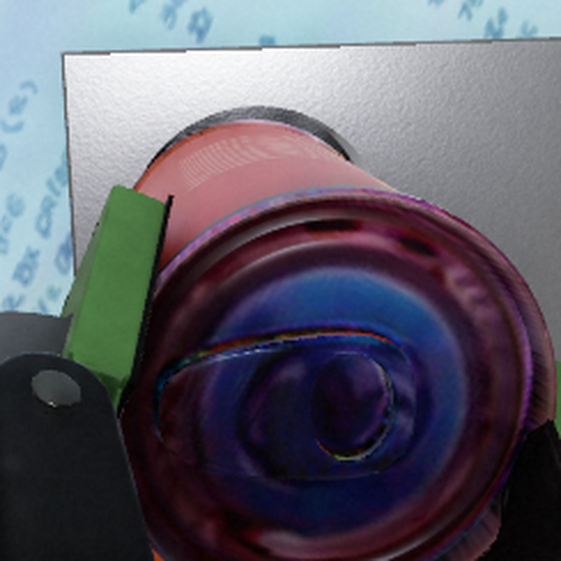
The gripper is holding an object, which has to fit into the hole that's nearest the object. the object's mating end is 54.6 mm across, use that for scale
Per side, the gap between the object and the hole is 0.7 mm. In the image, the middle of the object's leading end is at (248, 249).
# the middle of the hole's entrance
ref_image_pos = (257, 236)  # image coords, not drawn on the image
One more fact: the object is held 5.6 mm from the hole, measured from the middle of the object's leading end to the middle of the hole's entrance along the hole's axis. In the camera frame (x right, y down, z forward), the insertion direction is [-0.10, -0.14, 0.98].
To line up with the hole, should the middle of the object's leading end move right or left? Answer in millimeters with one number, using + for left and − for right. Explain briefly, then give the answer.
Leading end at (248, 249), hole at (257, 236)
Gap along the axis ≈ 5.6 mm
Pushed straight in, it lands at (245, 244)
Its miss has a component of 11.9 px left
Scale that way ≈ 4.64 px/mm
Offset = 11.9 / 4.64 = 2.6 mm
Answer: -2.6
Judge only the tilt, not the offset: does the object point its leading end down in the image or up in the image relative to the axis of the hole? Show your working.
Leading end at (248, 249)
50 mm back along its center line: (288, 320)
If it were straight, that would be at (284, 311)
The difference has a component of 9.7 px down in the image
At about 6.25 px/mm, that's 9.7 / 6.25 = 1.6 mm
Its rear end leans asin(1.6 / 50) = 2° that way, so its leading end points up in the image
Answer: Up
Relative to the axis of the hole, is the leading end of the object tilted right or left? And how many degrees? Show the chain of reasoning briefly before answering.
Leading end at (248, 249)
50 mm back along its center line: (288, 320)
If it were straight, that would be at (284, 311)
The difference has a component of 4.2 px right
At about 6.36 px/mm, that's 4.2 / 6.36 = 0.7 mm
Its rear end leans asin(0.7 / 50) = 1° that way, so its leading end points left
Answer: Left, 1°
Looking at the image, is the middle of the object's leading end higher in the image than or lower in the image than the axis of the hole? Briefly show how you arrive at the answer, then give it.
Leading end at (248, 249), hole at (257, 236)
Gap along the axis ≈ 5.6 mm
Pushed straight in, it lands at (245, 244)
Its miss has a component of 7.6 px down in the image
Scale that way ≈ 4.59 px/mm
Offset = 7.6 / 4.59 = 1.7 mm
Answer: Lower
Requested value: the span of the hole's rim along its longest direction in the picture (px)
261 px
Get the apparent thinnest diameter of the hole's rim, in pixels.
253 px
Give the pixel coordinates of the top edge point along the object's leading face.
(249, 118)
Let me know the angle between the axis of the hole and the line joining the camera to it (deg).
12°
